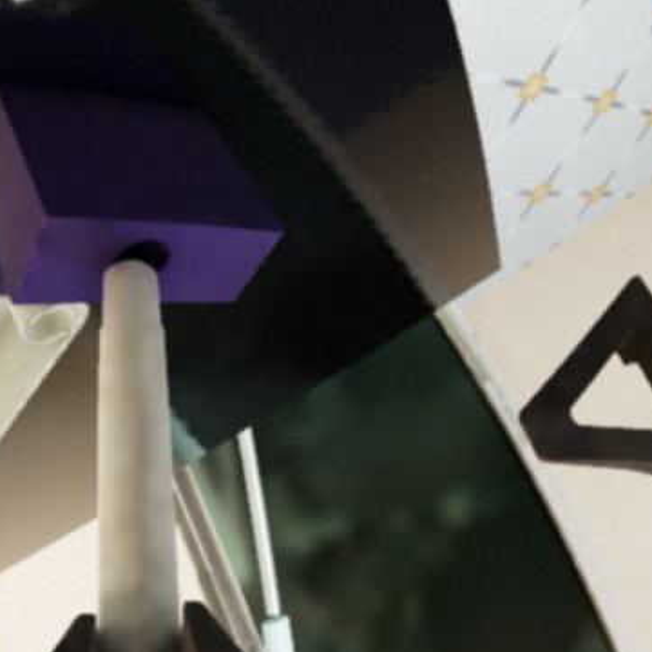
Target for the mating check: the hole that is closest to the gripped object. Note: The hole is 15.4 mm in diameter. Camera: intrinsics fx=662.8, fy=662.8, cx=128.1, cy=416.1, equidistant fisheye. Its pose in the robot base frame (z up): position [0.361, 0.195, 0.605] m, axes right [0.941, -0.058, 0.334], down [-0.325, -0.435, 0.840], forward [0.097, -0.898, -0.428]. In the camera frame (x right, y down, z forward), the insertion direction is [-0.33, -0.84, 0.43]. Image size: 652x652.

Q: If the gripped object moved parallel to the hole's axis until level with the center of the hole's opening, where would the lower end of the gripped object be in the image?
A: [123, 261]
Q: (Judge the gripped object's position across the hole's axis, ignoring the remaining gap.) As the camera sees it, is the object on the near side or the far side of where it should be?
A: the near side
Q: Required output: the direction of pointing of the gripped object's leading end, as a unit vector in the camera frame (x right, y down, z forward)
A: [-0.02, -0.86, 0.52]
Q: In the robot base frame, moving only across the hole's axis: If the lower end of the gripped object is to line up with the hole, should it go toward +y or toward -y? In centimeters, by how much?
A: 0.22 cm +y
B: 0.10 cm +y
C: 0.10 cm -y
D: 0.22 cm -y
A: D
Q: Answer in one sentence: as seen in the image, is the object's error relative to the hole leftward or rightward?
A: Its error is leftward.
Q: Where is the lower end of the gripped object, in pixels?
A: [130, 276]
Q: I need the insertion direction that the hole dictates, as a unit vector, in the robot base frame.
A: [0.00, 0.00, -1.00]
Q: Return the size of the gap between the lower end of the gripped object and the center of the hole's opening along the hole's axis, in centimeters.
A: 0.49 cm
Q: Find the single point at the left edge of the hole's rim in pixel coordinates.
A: [112, 275]
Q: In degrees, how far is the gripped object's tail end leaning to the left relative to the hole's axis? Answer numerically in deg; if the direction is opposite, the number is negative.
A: 16.5
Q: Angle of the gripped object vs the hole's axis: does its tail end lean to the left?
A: Yes
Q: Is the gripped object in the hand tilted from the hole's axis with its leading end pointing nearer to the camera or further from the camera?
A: Further
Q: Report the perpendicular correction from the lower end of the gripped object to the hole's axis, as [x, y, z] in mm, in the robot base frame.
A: [4.4, -2.2, 0.0]
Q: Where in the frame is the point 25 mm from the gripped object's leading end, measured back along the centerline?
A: [132, 361]
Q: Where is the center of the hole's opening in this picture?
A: [140, 262]
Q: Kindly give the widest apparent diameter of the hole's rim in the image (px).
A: 63 px
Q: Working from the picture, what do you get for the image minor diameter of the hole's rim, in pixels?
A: 38 px
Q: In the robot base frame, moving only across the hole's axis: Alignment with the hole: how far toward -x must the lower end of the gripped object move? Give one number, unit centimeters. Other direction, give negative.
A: -0.44
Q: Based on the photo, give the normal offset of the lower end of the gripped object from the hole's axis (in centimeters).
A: 0.49 cm
